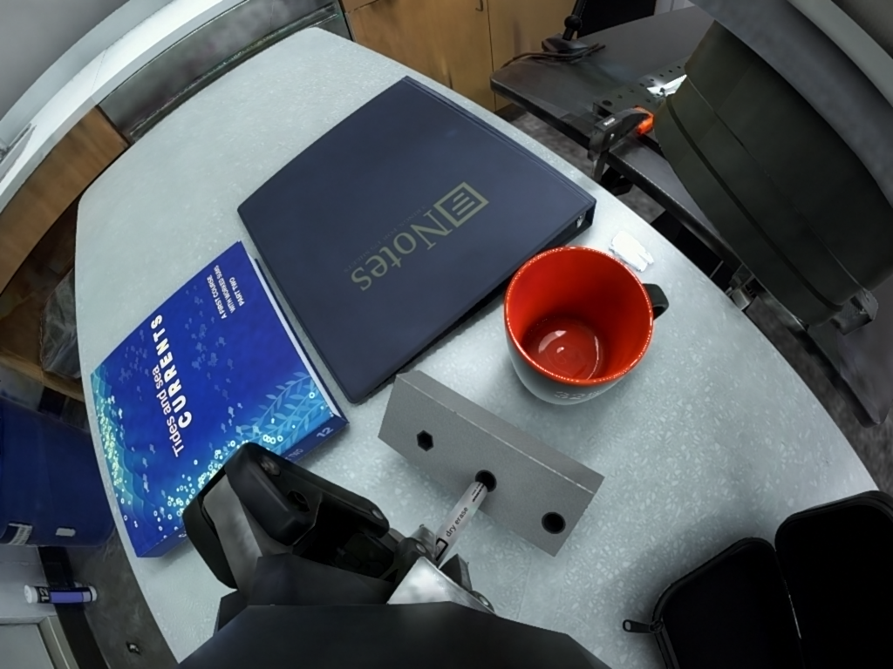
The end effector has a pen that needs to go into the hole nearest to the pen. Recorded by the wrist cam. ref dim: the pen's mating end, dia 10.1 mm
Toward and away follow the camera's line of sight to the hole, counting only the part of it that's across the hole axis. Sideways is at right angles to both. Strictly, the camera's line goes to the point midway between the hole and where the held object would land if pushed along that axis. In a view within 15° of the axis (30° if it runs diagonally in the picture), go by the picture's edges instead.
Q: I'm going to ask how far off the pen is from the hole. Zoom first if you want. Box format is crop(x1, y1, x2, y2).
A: crop(420, 450, 520, 550)
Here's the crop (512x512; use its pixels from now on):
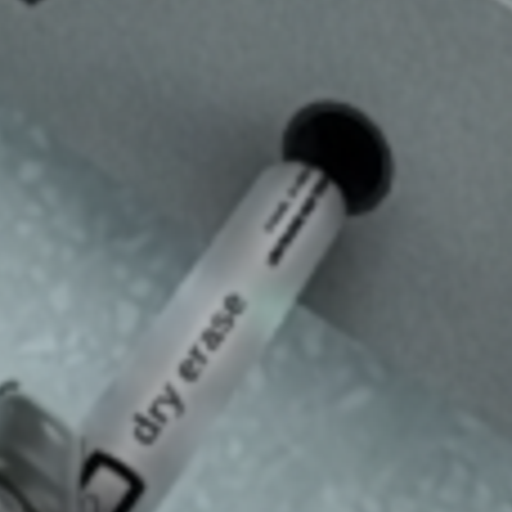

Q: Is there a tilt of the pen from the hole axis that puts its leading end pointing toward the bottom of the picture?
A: no

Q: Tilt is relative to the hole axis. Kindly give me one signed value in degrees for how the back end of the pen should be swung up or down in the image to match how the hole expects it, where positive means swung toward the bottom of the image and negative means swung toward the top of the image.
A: -13°

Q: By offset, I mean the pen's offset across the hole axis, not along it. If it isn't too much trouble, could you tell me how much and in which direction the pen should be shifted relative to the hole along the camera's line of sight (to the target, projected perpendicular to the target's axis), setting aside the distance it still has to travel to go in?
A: 3.4 mm toward the camera

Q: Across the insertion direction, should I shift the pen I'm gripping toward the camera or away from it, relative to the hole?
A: I should shift it toward the camera.
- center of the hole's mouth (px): (336, 159)
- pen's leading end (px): (302, 198)
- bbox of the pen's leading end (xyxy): [257, 158, 347, 236]
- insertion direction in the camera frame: [0.55, -0.05, 0.84]
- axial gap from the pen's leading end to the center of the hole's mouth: 4.4 mm
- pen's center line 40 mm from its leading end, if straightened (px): (85, 356)
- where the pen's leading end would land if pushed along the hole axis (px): (322, 183)
